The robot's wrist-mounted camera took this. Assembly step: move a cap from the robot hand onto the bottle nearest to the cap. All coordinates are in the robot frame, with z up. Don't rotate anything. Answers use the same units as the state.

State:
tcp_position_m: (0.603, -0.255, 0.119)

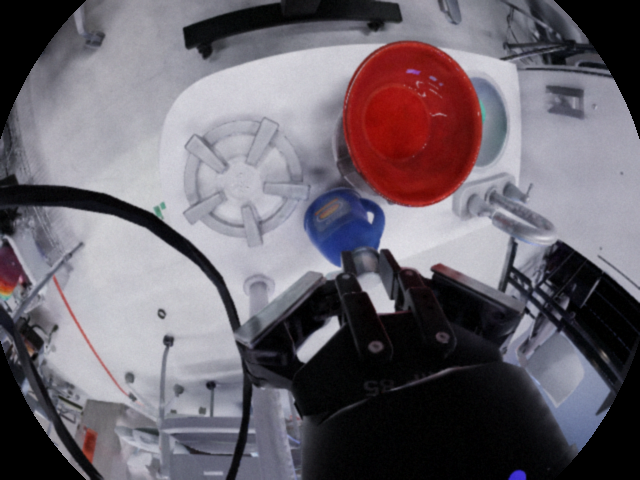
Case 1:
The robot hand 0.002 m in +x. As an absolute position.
(0.605, -0.255, 0.119)

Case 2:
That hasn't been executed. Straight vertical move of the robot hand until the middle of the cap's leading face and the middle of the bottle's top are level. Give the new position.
(0.603, -0.255, 0.108)
